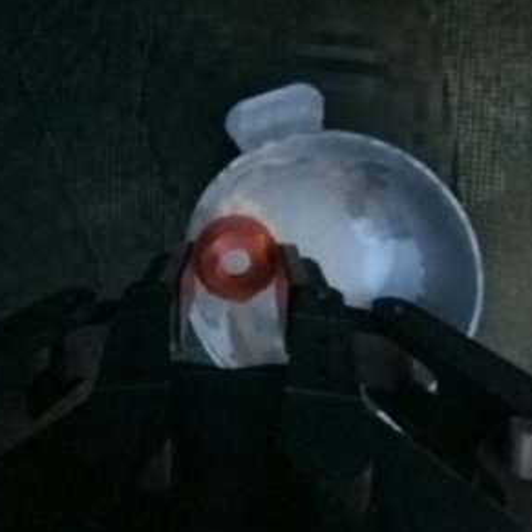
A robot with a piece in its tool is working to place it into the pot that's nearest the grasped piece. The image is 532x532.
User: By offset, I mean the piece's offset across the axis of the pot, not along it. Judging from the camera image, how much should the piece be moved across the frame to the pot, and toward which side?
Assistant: 33.6 mm toward the right

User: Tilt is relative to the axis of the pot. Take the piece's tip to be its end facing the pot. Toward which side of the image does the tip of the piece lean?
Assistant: Left

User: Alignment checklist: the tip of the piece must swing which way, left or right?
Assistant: right
